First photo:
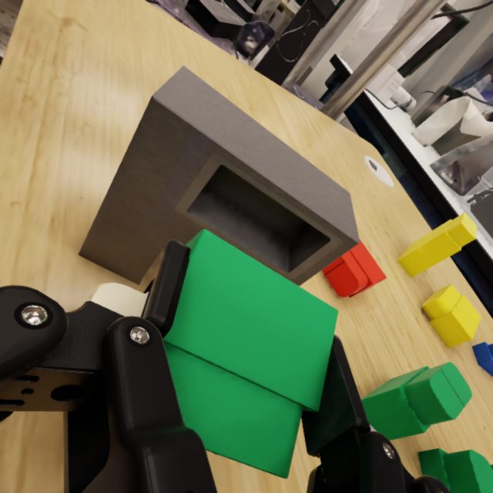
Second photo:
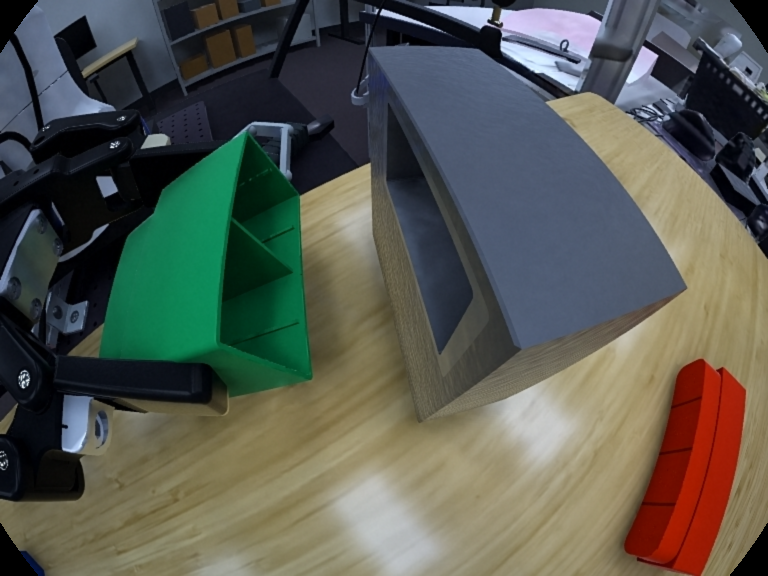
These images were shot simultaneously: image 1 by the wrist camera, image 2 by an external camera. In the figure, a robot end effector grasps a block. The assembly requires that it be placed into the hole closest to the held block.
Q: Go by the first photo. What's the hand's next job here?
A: Swing the block's tail end 10 degrees right and 17 degrees to the near side, pivoting on its leading end. Move the block 2.0 mm left. Then slide it straight in.
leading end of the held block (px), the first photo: (255, 281)
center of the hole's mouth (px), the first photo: (259, 225)
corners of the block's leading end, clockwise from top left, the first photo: (174, 254), (203, 227), (340, 311), (291, 320)
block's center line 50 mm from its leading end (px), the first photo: (208, 414)
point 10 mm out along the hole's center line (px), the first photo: (257, 239)
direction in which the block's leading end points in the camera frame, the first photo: [0.32, -0.81, 0.49]
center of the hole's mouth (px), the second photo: (413, 216)
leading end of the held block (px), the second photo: (270, 241)
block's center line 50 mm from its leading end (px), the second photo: (155, 301)
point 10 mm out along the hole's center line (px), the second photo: (375, 221)
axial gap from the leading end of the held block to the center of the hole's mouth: 36.3 mm
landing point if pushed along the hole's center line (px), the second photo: (415, 217)
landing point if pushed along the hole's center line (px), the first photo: (263, 225)

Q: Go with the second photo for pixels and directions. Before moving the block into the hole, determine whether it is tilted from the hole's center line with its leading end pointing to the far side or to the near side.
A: near side

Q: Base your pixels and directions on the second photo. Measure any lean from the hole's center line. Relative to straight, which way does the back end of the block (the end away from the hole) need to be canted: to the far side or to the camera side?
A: Camera side
